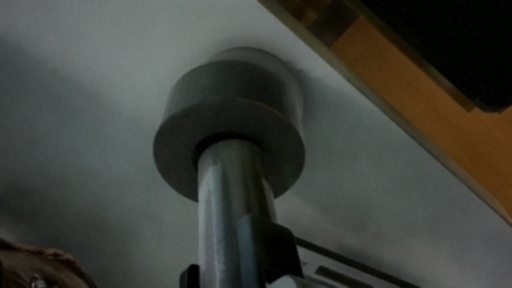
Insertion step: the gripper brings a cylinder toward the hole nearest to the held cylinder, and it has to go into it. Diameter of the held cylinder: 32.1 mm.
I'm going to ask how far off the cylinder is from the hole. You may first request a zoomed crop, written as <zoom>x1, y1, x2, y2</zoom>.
<zoom>160, 90, 320, 250</zoom>
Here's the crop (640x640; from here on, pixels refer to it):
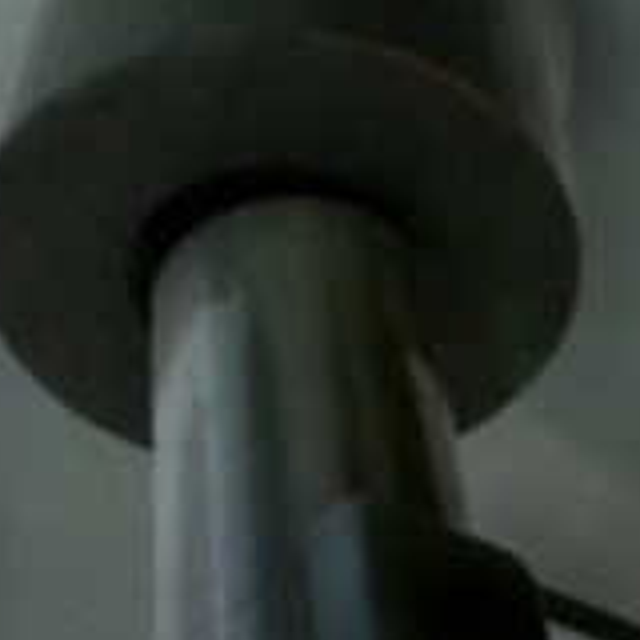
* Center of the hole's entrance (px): [276, 283]
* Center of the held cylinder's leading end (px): [289, 296]
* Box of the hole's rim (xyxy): [125, 167, 426, 386]
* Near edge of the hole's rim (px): [285, 167]
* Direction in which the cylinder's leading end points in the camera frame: [-0.12, -0.66, 0.74]
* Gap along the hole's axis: 4 mm
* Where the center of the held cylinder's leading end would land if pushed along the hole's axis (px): [291, 274]
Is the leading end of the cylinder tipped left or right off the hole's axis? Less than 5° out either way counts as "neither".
Left
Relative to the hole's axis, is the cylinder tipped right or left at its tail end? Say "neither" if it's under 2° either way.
Right
